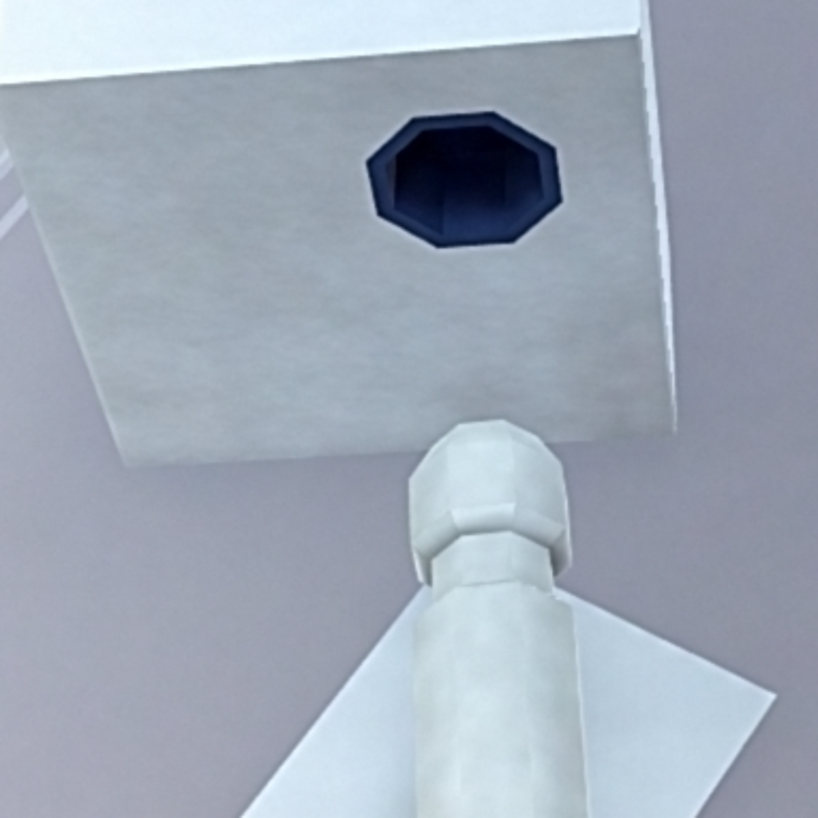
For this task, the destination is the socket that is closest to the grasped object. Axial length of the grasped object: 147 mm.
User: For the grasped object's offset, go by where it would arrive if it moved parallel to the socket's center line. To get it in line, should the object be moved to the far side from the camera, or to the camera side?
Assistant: To the far side from the camera, 5 mm.
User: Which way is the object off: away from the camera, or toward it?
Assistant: toward
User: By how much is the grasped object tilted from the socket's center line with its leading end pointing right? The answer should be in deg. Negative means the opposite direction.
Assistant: -3
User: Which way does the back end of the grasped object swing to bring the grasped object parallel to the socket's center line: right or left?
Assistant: left
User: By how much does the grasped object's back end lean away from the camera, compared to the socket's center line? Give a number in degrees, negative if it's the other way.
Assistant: -2
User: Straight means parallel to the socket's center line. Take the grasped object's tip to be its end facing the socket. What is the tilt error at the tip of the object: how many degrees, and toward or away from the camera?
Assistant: 2° away from the camera
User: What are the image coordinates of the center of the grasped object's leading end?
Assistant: (486, 452)
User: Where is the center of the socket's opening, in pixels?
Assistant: (464, 181)
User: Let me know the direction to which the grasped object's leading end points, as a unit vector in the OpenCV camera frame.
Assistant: [-0.02, -0.77, 0.64]
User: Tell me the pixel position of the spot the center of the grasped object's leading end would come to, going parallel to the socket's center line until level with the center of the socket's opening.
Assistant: (492, 142)
